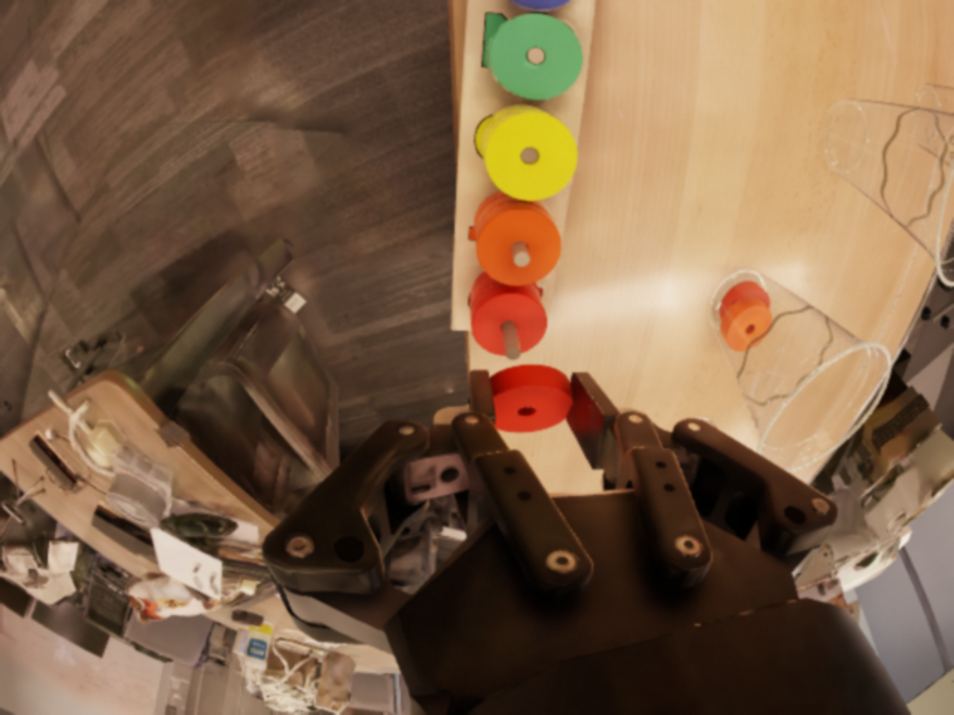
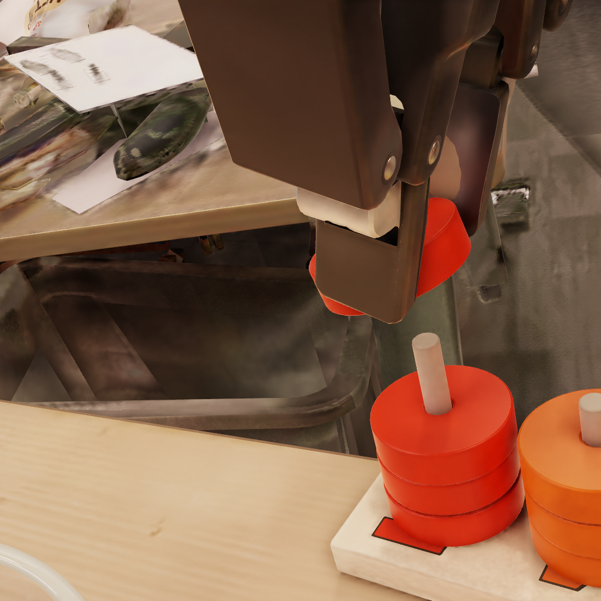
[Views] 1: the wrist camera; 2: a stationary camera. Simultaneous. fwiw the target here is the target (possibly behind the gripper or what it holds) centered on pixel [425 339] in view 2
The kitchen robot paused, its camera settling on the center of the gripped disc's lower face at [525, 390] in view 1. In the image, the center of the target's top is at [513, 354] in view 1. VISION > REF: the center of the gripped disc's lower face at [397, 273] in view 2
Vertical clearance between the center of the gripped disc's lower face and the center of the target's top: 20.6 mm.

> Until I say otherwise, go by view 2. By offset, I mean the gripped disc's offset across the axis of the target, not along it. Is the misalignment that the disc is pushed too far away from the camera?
No

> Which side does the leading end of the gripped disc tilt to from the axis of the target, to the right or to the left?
Right

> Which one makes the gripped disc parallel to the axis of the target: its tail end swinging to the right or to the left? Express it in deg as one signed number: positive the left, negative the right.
-12

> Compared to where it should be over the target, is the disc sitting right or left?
left

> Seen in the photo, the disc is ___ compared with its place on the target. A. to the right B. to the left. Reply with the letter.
B

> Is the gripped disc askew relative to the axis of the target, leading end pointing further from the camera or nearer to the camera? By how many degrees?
Nearer, 7°

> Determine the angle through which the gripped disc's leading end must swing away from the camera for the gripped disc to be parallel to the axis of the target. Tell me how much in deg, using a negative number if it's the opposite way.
+7

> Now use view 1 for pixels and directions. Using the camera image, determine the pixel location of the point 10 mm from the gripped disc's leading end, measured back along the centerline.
[527, 411]

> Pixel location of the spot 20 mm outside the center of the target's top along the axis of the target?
[518, 385]

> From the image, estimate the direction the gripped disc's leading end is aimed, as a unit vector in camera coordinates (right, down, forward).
[-0.03, -0.79, 0.61]

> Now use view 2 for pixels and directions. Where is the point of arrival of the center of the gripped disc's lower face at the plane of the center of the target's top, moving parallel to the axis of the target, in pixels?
[412, 345]

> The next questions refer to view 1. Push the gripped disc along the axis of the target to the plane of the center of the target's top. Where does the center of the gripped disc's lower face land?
[519, 358]

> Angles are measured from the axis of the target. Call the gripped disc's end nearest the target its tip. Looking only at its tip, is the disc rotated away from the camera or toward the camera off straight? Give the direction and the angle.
Toward the camera, 13°

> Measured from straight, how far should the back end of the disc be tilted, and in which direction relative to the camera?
13°, toward the camera
